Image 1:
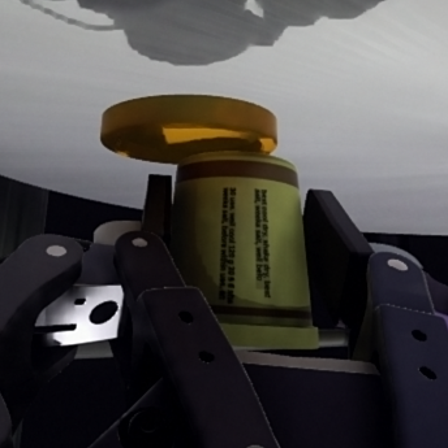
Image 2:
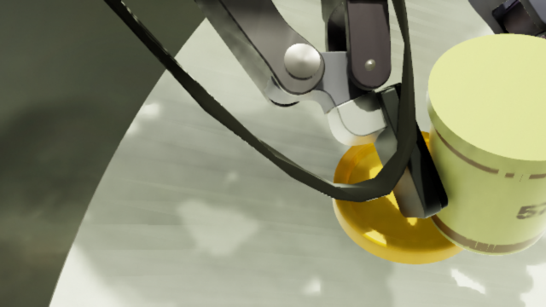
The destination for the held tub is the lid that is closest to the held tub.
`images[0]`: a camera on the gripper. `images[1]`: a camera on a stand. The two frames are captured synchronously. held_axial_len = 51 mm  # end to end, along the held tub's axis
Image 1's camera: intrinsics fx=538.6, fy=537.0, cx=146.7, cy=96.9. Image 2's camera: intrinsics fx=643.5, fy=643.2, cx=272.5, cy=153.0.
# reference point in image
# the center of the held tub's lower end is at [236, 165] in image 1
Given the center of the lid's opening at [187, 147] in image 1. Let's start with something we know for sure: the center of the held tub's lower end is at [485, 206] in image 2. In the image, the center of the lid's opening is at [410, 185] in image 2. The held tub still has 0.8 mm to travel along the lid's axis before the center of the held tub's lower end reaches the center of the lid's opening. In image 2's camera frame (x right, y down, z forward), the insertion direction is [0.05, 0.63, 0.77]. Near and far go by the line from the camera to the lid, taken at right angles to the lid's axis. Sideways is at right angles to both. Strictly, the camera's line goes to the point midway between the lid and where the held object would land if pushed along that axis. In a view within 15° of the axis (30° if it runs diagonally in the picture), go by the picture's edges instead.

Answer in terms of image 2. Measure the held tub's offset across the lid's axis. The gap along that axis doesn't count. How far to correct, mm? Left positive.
24.3 mm
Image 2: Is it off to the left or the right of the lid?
right
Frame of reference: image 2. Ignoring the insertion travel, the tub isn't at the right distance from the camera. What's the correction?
Move it farther from the camera.
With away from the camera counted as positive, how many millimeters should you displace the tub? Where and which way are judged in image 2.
1.0 mm
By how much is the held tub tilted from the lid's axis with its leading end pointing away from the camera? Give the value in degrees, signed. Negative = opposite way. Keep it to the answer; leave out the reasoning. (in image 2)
-0.9
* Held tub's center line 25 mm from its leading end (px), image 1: [235, 246]
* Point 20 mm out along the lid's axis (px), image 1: [185, 217]
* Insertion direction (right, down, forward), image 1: [0.05, -0.94, 0.33]
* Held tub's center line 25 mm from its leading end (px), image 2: [500, 155]
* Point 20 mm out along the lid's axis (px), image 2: [417, 146]
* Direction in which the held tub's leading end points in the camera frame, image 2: [0.07, 0.65, 0.76]
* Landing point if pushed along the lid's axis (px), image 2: [484, 208]
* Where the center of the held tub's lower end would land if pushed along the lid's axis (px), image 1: [236, 163]
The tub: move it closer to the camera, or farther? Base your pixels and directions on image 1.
Closer
